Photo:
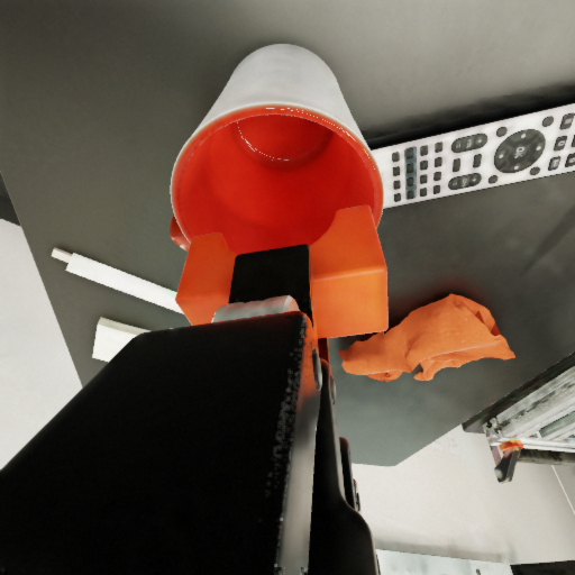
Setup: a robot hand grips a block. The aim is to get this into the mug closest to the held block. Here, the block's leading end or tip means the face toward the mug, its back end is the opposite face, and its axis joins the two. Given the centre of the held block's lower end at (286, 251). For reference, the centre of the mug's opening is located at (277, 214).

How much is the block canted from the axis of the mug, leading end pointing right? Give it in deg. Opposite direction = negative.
-1
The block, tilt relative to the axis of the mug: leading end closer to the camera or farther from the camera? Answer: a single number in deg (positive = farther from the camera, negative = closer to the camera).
0
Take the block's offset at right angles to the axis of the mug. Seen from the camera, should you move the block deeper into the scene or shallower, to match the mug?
Deeper
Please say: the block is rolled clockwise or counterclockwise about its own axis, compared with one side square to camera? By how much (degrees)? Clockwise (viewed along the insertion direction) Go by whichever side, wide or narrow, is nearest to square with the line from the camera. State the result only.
Counterclockwise, 13 degrees
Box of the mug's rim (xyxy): [178, 115, 375, 280]
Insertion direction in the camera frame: [0.02, -0.74, 0.67]
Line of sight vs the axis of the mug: 36 degrees
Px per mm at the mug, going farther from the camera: 1.9
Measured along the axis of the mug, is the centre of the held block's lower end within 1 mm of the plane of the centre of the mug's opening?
No
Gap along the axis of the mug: 30.7 mm
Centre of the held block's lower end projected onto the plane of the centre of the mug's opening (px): (287, 202)
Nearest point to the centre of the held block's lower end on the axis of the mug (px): (274, 263)
